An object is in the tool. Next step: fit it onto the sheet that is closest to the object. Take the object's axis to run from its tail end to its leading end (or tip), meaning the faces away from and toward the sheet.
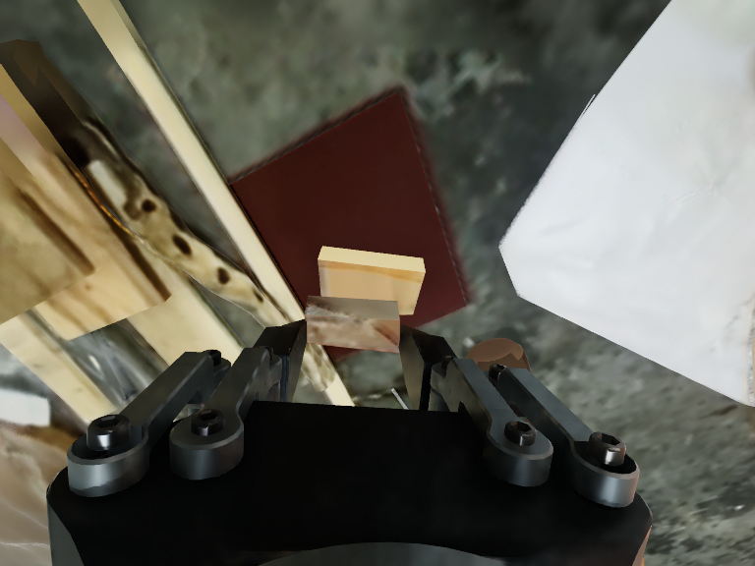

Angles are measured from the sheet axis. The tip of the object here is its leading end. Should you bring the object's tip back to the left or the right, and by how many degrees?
The right, 4°
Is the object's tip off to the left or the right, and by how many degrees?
The left, 4°
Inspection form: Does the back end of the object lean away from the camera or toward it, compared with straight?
The back end leans 6° away from the camera.
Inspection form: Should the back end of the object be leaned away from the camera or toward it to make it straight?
The back end should be leaned 6° toward the camera.
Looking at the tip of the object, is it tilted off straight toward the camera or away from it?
Toward
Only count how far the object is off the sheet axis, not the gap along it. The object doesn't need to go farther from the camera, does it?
No, it doesn't.
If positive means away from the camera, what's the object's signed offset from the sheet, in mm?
+14.9 mm
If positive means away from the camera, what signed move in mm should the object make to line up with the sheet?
-14.9 mm
